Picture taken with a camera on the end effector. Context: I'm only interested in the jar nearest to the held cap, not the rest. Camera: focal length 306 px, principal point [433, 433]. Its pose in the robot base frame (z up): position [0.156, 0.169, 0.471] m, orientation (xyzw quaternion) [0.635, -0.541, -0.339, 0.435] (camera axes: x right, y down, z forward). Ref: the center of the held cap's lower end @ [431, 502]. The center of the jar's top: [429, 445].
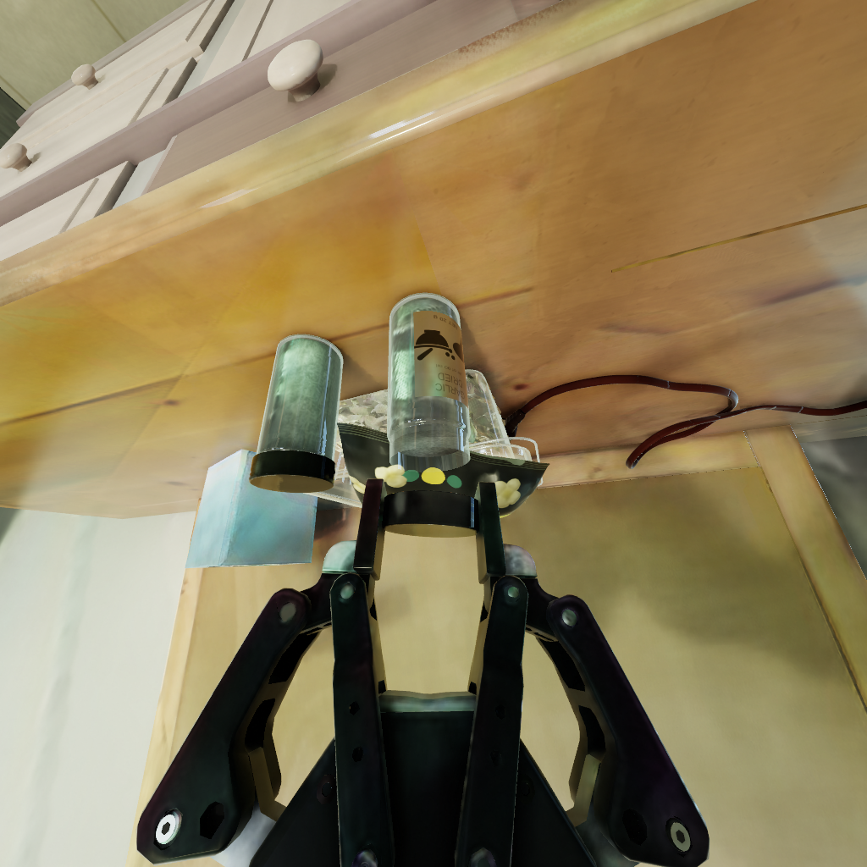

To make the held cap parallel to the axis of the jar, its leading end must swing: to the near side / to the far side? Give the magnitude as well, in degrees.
Near side, 2°
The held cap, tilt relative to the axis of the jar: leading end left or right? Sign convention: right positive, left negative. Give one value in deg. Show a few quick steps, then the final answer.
Leading end at [431, 502]
10 mm back along its center line: [430, 524]
If it were straight, that would be at [432, 524]
The difference has a component of 1.9 px left
At about 2.22 px/mm, that's 1.9 / 2.22 = 0.9 mm
Its back end leans asin(0.9 / 10) = 5° that way, so its leading end points right
So: 5
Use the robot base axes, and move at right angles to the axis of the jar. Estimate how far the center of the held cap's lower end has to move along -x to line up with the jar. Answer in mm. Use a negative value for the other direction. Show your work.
Move right ≈ -0.2 mm, along [0.19, -0.98, 0.00]
Move to the far side ≈ -0.5 mm, along [-0.98, -0.19, 0.00]
x: -0.2 × 0.19 + -0.5 × -0.98 = 0.5 mm
So: -0.5
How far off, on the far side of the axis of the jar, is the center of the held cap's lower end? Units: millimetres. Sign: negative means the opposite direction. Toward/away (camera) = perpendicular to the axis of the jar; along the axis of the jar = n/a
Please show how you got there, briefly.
Leading end at [431, 502], jar at [429, 445]
Gap along the axis ≈ 28.3 mm
Pushed straight on, it lands at [429, 445]
Its miss has a component of 0.4 px to the far side
Scale that way ≈ 0.71 px/mm
Offset = 0.4 / 0.71 = 0.6 mm
So: 0.6
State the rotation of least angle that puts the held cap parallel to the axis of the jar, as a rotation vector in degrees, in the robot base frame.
[5, -1, 0]
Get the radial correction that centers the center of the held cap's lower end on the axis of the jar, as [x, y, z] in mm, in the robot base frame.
[0.5, 0.3, 0.0]
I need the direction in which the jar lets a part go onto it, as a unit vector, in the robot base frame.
[0.00, 0.00, -1.00]
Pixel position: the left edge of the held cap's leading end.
[384, 500]
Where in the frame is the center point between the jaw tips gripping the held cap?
[431, 486]
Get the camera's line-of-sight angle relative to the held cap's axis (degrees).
78°
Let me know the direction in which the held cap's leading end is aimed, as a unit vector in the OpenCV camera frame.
[0.05, -0.90, 0.42]
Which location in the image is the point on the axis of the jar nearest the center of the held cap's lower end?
[431, 502]
